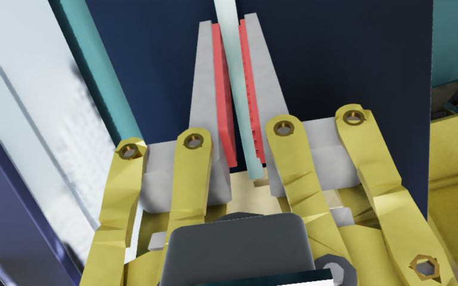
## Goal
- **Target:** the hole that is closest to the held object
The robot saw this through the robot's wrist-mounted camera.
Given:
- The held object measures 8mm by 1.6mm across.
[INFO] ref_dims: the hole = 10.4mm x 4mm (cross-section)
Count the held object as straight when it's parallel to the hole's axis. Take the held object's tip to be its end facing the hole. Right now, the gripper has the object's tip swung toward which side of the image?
Left
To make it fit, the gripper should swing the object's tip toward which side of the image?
Right
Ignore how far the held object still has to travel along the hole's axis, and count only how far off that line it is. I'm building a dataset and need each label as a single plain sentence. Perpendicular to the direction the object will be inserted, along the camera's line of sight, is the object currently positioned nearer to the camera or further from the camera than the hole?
It is positioned nearer to the camera.
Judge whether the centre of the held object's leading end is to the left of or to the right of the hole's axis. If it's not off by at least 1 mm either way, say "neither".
Left
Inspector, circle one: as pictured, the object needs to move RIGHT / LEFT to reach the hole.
Right
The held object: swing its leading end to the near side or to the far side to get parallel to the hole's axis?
Far side
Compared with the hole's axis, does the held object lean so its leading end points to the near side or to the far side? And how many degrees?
11° to the near side
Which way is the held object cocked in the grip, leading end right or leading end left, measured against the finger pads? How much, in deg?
0°
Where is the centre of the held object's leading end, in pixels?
(256, 177)
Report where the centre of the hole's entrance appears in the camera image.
(262, 183)
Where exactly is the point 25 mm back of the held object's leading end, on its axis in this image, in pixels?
(250, 142)
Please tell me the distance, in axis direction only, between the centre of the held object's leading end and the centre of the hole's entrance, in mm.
11
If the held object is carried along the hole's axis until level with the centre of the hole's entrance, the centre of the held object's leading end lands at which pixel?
(260, 188)
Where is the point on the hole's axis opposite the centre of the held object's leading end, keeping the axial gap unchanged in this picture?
(258, 172)
